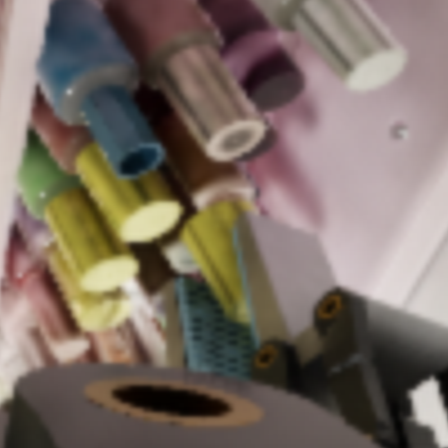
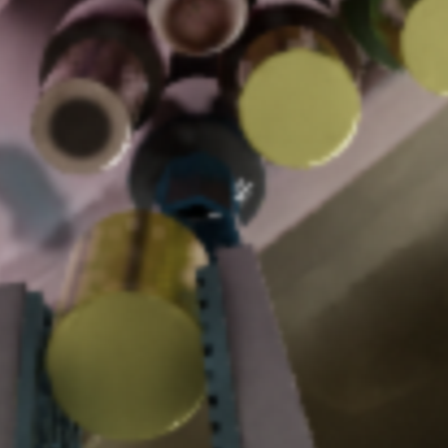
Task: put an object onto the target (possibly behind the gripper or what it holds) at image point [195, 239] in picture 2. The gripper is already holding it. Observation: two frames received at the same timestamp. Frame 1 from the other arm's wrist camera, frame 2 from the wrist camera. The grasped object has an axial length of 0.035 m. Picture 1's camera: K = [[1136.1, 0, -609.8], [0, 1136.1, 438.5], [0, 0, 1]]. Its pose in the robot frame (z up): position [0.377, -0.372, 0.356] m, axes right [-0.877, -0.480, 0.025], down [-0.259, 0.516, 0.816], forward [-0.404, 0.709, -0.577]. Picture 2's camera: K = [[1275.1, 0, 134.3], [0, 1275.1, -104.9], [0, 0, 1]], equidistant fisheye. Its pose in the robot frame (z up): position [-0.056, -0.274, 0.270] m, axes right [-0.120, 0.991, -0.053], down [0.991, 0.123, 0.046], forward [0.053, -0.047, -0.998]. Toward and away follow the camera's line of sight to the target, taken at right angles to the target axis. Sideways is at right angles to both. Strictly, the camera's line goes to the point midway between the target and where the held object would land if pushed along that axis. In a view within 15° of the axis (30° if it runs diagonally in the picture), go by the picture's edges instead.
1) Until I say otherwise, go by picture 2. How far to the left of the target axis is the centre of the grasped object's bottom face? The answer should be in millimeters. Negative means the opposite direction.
9

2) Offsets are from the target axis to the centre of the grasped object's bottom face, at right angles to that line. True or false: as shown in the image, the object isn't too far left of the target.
False

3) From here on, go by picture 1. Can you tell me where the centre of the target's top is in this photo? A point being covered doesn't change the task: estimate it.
(138, 161)

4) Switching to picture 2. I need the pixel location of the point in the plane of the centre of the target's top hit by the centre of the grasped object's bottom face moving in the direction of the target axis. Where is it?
(149, 207)

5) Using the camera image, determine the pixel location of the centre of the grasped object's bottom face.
(138, 276)

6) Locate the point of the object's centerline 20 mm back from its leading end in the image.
(133, 325)

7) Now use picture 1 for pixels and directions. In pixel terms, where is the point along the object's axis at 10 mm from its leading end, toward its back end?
(231, 244)

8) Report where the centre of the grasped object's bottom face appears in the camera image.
(217, 222)

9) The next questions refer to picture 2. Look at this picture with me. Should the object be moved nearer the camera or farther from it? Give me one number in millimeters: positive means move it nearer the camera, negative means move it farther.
-5 mm

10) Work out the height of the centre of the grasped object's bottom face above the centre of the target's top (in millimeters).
36

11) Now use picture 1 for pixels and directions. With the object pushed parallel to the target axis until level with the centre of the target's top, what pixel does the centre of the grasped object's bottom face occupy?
(171, 148)

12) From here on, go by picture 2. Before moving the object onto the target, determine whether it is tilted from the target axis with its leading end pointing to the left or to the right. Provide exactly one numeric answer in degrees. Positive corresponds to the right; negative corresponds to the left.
-1

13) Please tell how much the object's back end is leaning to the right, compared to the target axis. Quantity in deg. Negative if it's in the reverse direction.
1

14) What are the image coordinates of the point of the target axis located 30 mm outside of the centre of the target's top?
(194, 299)

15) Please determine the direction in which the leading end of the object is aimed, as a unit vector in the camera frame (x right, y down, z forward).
[0.04, -0.03, 1.00]

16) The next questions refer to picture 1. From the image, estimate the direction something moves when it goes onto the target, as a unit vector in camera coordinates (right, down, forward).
[-0.02, -0.82, 0.58]

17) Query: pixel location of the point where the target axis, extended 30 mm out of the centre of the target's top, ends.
(174, 222)

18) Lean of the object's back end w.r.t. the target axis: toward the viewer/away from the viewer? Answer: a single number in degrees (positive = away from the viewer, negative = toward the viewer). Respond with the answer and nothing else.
1
